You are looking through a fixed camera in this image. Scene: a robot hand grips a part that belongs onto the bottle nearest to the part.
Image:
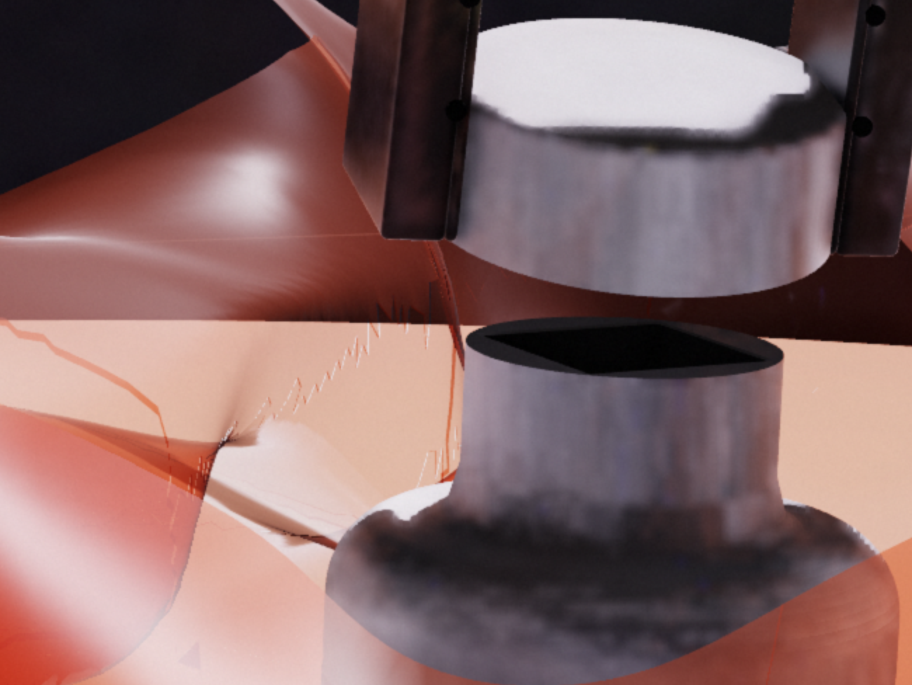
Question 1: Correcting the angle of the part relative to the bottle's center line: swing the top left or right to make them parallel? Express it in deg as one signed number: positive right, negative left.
-3

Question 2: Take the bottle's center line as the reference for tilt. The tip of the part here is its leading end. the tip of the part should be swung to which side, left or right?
right
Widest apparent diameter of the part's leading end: 406 px
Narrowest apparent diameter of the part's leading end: 137 px
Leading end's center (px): (629, 223)
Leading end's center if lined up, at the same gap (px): (629, 226)
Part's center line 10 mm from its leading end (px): (639, 125)
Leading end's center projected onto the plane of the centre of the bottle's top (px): (623, 342)
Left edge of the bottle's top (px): (463, 338)
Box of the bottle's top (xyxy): [465, 315, 782, 378]
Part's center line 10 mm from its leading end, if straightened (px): (633, 120)

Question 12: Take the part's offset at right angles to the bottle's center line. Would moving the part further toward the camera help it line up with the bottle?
Yes
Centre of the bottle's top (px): (624, 346)

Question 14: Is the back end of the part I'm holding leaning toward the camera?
Yes.

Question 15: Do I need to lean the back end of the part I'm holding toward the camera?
No.
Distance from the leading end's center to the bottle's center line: 0.2 cm
